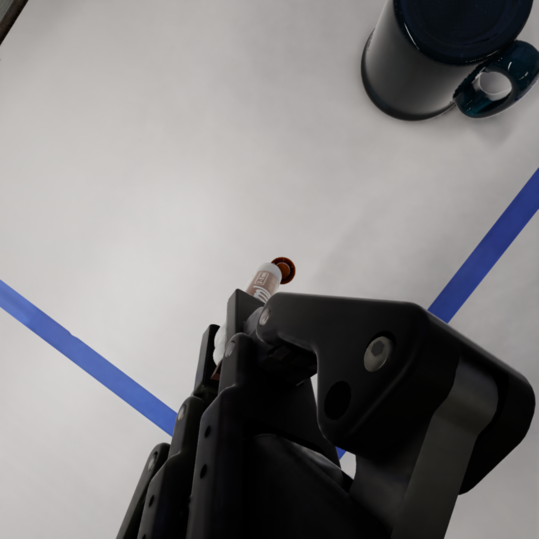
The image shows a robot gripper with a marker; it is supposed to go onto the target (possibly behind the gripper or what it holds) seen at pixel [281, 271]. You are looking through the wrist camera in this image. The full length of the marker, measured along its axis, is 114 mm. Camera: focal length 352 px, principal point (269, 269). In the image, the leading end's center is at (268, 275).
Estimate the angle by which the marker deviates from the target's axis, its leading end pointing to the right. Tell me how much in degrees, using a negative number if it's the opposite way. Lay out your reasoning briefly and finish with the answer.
Leading end at (268, 275)
50 mm back along its center line: (253, 305)
If it were straight, that would be at (262, 281)
The difference has a component of 9.0 px to the left
At about 2.0 px/mm, that's 9.0 / 2.0 = 4.5 mm
Its back end leans asin(4.5 / 50) = 5° that way, so its leading end points to the right
=> +5

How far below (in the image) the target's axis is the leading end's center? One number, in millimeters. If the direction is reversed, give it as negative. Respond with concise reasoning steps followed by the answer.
Leading end at (268, 275), target at (281, 271)
Gap along the axis ≈ 3.7 mm
Pushed straight on, it lands at (268, 275)
Its miss has a component of 4.1 px toward the bottom of the picture
Scale that way ≈ 1.55 px/mm
Offset = 4.1 / 1.55 = 2.6 mm
=> +2.6

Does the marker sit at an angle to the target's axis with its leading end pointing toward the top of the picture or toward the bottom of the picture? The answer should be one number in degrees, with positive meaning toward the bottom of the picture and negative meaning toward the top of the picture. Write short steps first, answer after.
Leading end at (268, 275)
50 mm back along its center line: (253, 305)
If it were straight, that would be at (262, 281)
The difference has a component of 24.3 px toward the bottom of the picture
At about 2.0 px/mm, that's 24.3 / 2.0 = 12.2 mm
Its back end leans asin(12.2 / 50) = 14° that way, so its leading end points toward the top of the picture
=> -14

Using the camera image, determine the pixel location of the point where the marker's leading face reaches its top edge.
(267, 262)

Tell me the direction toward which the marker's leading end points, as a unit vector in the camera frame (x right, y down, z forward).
[0.14, -0.28, 0.95]

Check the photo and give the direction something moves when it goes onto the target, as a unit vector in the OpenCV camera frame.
[0.05, -0.04, 1.00]
